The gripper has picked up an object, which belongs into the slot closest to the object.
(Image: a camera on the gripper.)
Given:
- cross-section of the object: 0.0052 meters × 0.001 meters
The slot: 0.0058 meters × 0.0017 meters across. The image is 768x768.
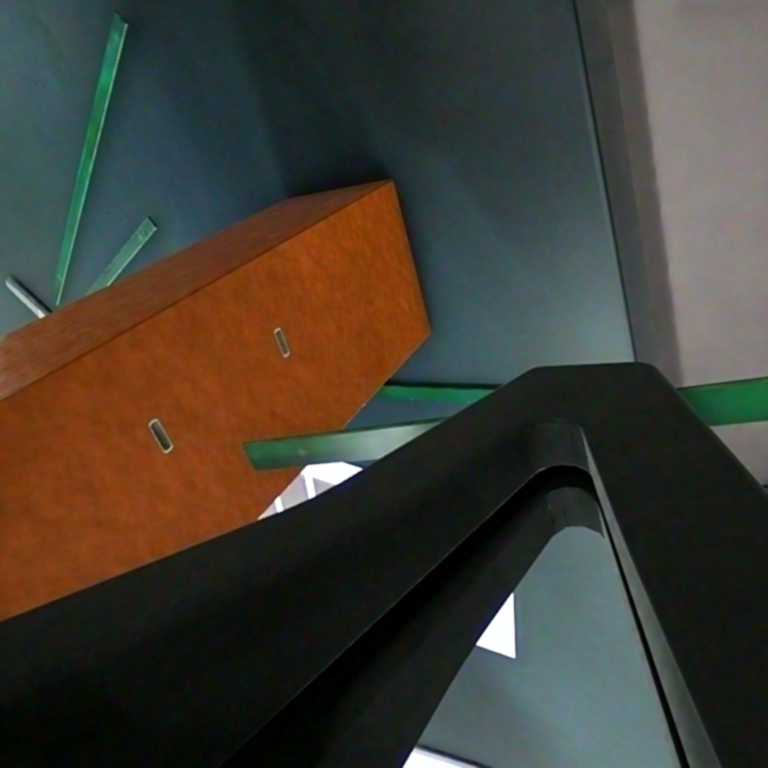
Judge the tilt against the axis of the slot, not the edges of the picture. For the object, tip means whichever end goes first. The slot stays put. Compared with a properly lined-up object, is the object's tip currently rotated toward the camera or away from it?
The tip is rotated 7.1° toward the camera.
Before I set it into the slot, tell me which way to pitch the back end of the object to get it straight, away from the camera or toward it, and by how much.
Toward the camera by 7.1°
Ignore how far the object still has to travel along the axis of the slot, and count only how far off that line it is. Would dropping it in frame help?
No
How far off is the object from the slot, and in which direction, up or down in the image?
0.7 mm down
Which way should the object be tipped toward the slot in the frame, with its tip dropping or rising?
rising
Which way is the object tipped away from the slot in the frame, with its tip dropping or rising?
dropping
